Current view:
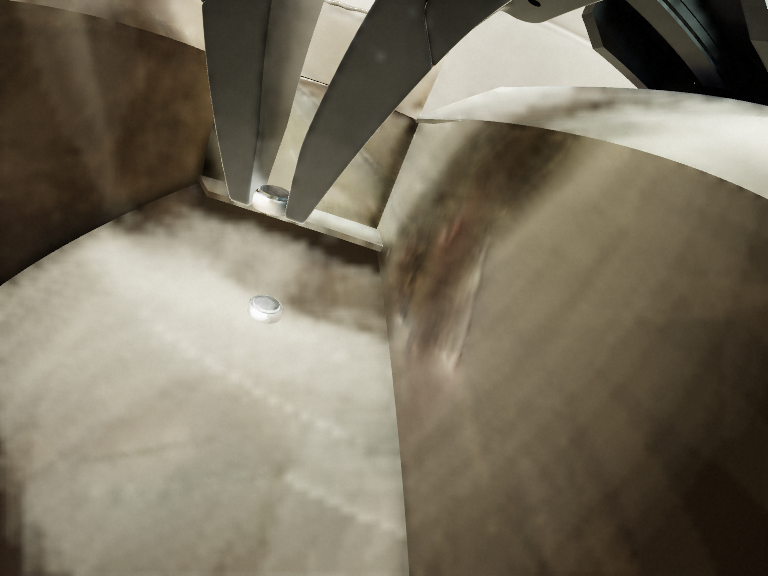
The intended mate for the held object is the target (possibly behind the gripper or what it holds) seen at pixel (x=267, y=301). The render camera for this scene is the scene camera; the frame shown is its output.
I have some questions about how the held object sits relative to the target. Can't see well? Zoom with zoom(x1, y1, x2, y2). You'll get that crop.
zoom(110, 90, 370, 350)
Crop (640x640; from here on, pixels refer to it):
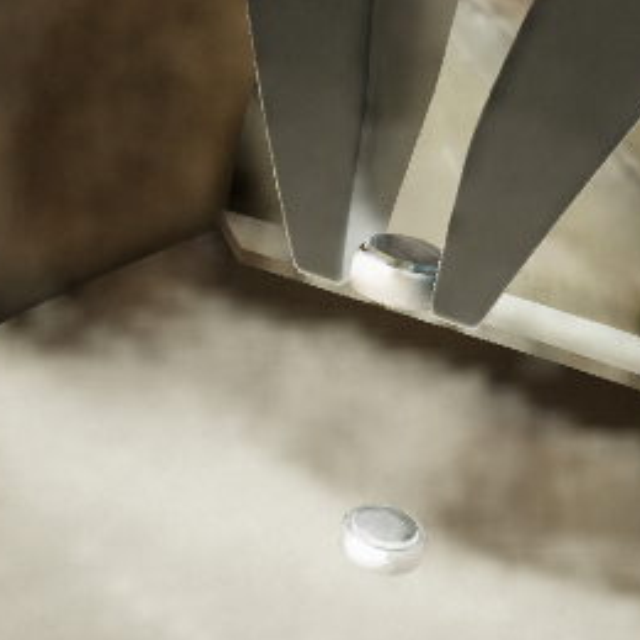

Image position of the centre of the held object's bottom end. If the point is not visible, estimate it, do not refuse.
(398, 288)

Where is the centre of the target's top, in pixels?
(386, 521)

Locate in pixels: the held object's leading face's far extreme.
(404, 270)

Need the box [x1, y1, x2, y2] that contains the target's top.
[344, 497, 428, 547]

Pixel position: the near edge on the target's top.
(382, 545)

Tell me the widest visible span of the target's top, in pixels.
85

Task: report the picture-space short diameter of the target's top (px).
47

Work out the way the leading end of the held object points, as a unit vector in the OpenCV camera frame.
[-0.38, 0.80, 0.46]

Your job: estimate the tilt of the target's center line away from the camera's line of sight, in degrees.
58

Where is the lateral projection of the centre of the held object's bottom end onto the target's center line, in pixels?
(446, 283)

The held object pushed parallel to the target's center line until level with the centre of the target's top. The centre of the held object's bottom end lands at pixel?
(342, 541)

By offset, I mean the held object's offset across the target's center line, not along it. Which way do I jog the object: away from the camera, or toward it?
away

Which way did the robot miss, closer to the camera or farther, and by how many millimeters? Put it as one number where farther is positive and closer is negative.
-5.0 mm

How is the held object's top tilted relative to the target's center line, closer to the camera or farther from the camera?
closer
